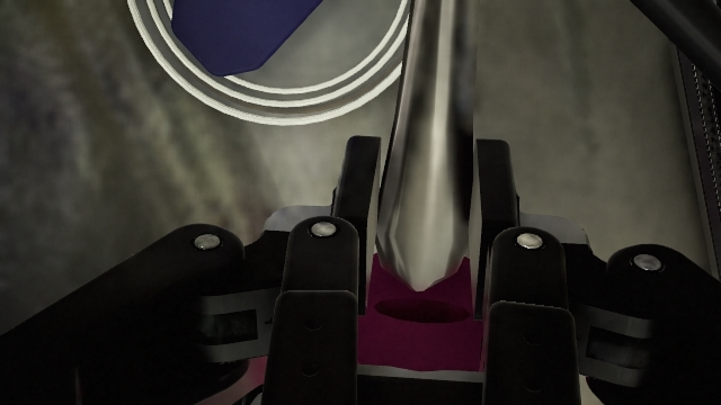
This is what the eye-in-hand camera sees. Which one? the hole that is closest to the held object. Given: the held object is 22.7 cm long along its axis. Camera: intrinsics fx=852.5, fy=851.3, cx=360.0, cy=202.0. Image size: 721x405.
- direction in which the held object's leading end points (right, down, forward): [-0.03, 0.77, 0.63]
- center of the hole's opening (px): (421, 310)
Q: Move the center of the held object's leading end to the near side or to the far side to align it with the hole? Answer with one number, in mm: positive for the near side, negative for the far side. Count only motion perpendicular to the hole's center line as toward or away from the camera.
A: -3.3
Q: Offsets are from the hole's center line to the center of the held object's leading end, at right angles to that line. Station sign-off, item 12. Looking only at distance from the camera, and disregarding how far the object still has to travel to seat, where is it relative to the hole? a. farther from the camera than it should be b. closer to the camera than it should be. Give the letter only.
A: b
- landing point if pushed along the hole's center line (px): (413, 320)
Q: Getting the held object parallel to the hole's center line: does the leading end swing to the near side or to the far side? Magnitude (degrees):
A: far side, 6°
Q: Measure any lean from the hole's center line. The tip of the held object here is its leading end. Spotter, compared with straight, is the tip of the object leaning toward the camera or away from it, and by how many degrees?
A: Toward the camera, 6°
